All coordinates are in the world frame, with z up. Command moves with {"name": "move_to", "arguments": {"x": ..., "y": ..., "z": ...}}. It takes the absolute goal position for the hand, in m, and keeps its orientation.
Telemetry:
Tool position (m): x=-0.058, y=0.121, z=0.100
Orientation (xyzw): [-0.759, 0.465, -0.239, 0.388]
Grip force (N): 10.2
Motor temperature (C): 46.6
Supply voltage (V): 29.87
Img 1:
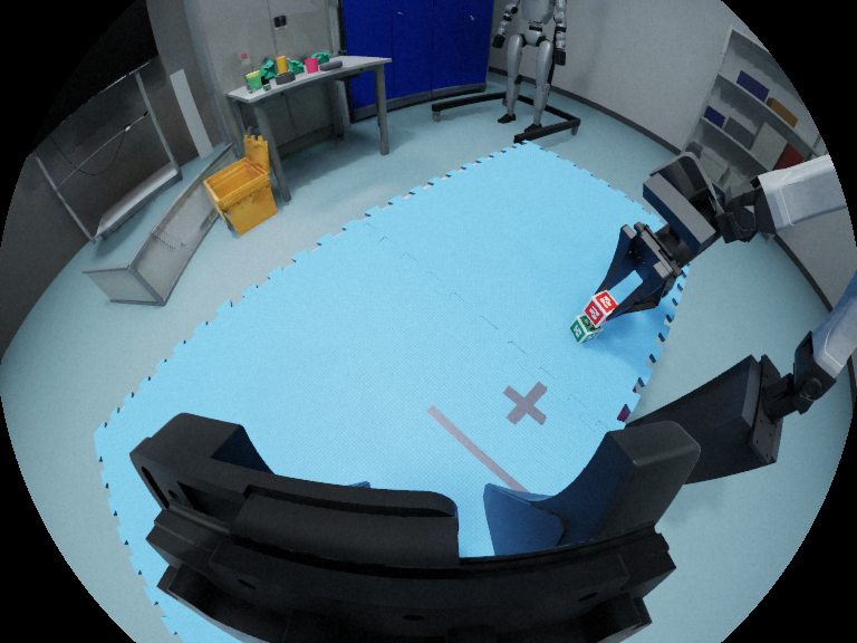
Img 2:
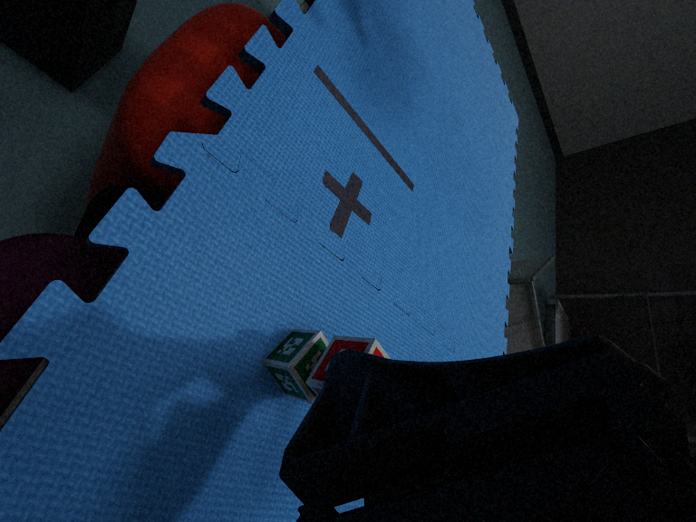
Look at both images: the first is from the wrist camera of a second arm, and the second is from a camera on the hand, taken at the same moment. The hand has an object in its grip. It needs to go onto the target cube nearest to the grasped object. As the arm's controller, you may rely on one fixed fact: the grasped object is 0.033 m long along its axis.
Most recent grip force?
10.2 N
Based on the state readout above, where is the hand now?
x=-0.058, y=0.121, z=0.100
